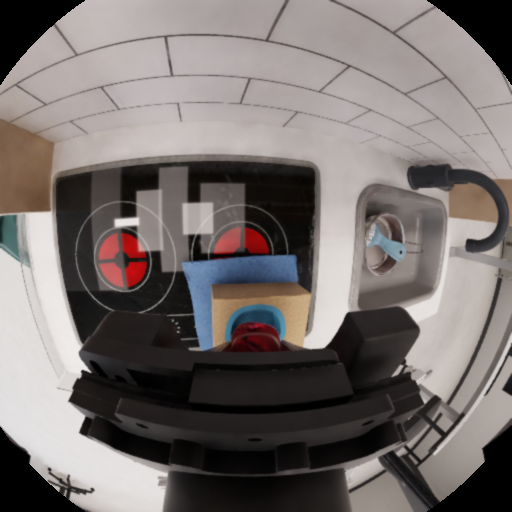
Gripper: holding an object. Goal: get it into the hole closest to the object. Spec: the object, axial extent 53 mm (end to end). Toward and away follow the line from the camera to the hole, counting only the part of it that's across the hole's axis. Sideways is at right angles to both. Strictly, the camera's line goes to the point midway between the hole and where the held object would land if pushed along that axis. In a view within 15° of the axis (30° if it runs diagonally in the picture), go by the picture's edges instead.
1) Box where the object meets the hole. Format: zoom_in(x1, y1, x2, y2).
zoom_in(210, 290, 310, 390)
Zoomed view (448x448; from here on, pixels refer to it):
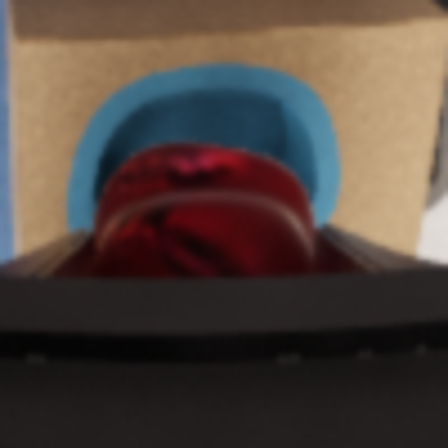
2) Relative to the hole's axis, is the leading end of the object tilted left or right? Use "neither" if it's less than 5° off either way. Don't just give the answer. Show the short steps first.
Leading end at x=201, y=220
10 mm back along its center line: x=201, y=256
If it were straight, that would be at x=214, y=250
The difference has a component of 14.4 px left
At about 5.73 px/mm, that's 14.4 / 5.73 = 2.5 mm
Its back end leans asin(2.5 / 10) = 14° that way, so its leading end points right
So: Right
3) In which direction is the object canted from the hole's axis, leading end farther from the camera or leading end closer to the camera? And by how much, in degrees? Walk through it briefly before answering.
Leading end at x=201, y=220
10 mm back along its center line: x=201, y=256
If it were straight, that would be at x=214, y=250
The difference has a component of 0.6 px farther from the camera
At about 4.43 px/mm, that's 0.6 / 4.43 = 0.1 mm
Its back end leans asin(0.1 / 10) = 1° that way, so its leading end points closer to the camera
So: Closer, 1°
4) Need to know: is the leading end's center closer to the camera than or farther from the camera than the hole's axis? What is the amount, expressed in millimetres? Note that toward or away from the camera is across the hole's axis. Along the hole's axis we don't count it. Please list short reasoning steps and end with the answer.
Leading end at x=201, y=220, hole at x=206, y=189
Gap along the axis ≈ 5.6 mm
Pushed straight in, it lands at x=194, y=205
Its miss has a component of 9.1 px farther from the camera
Scale that way ≈ 4.31 px/mm
Offset = 9.1 / 4.31 = 2.1 mm
So: Farther, 2.1 mm
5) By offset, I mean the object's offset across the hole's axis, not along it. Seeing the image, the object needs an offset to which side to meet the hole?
The right
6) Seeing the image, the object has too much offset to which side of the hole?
The left
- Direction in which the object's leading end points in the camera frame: [-0.01, -0.29, 0.96]
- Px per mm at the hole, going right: 5.3
